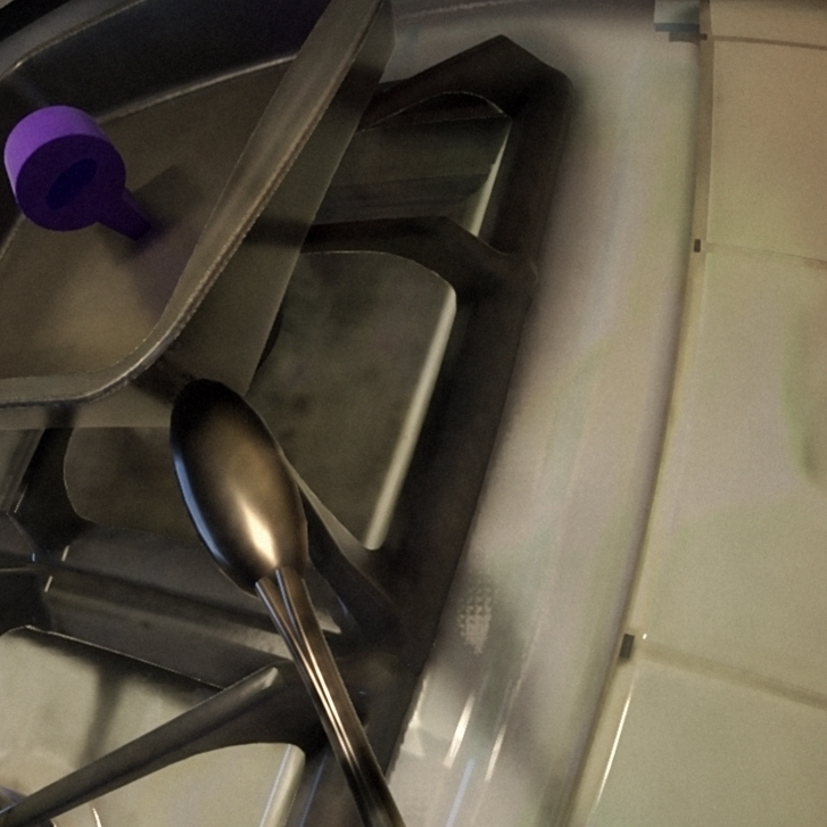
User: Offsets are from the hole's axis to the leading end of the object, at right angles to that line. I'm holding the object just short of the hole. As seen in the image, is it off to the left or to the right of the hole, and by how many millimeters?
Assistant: To the right, 3 mm
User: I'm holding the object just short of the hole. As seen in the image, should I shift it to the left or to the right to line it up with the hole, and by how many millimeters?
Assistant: To the left, 3 mm
